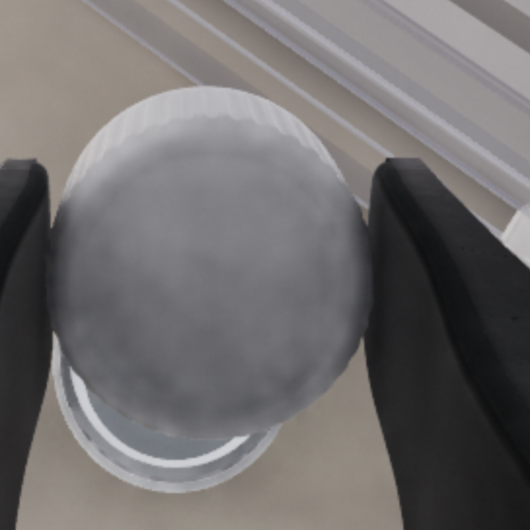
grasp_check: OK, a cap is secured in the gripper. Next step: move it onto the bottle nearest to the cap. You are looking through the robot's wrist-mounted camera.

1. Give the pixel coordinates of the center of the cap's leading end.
(204, 227)

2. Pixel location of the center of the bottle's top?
(176, 348)

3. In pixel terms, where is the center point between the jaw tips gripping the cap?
(208, 226)

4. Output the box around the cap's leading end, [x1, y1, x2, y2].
[59, 84, 349, 368]

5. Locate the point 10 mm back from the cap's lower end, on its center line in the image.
(207, 256)

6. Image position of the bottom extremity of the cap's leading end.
(203, 369)

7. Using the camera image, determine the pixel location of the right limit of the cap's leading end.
(349, 228)

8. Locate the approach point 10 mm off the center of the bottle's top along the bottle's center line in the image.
(177, 344)

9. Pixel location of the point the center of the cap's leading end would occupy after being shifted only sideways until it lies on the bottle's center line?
(177, 341)

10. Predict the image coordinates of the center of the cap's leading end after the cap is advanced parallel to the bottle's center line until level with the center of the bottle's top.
(201, 245)

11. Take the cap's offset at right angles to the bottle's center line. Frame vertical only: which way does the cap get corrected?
Toward the bottom

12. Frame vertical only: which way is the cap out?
Toward the top

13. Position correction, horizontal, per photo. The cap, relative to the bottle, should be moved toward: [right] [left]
Left

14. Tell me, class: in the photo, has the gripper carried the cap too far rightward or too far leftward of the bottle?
It has carried it too far rightward.

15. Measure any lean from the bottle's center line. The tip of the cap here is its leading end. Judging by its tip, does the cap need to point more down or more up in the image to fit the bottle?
down
